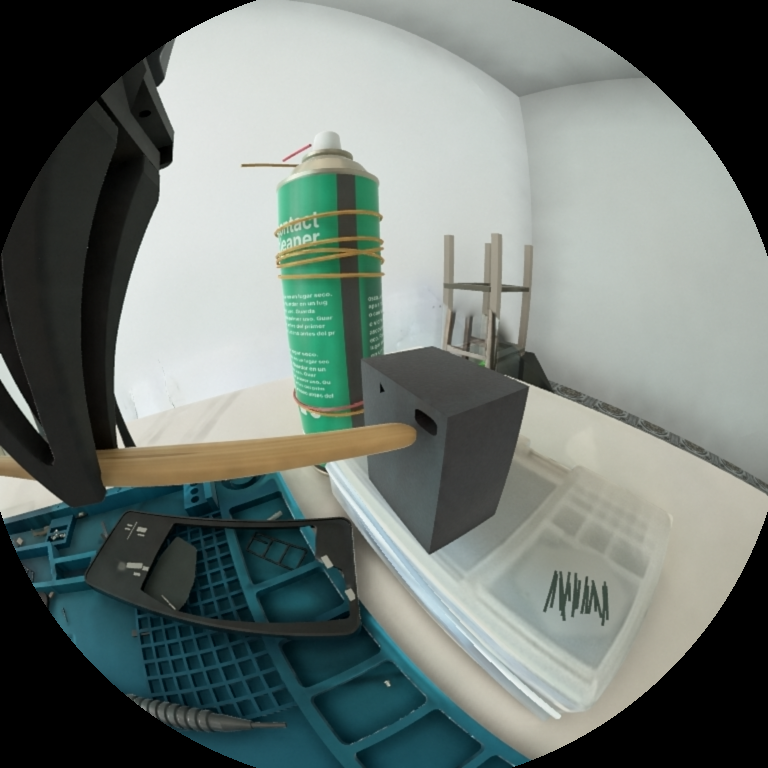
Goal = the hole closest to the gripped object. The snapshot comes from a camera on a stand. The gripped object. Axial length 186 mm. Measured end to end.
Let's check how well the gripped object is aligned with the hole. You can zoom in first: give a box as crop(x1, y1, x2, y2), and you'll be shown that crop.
crop(270, 370, 460, 560)
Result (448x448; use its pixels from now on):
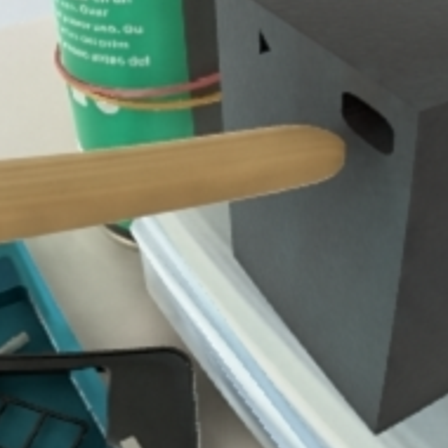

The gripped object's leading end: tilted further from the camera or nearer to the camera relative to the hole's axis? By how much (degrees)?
4 degrees further

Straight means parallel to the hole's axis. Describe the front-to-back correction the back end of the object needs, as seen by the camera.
Leaning away from the camera

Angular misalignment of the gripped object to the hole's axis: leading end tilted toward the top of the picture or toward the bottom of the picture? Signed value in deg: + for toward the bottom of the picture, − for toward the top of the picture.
7

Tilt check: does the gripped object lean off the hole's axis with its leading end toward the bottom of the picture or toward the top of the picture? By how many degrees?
7 degrees down

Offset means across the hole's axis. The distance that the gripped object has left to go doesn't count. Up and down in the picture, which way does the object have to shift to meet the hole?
Up

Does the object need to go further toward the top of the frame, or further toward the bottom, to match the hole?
Further toward the top

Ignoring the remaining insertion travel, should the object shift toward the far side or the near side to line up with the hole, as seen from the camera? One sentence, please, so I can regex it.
It should shift toward the near side.

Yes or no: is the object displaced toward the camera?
No
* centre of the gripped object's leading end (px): (338,145)
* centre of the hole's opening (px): (366,122)
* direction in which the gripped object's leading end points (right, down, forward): [0.89, -0.07, 0.46]
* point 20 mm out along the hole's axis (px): (220,170)
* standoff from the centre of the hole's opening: 3.1 mm
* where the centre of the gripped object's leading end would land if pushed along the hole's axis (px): (359,138)
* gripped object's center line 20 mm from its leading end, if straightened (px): (192,194)
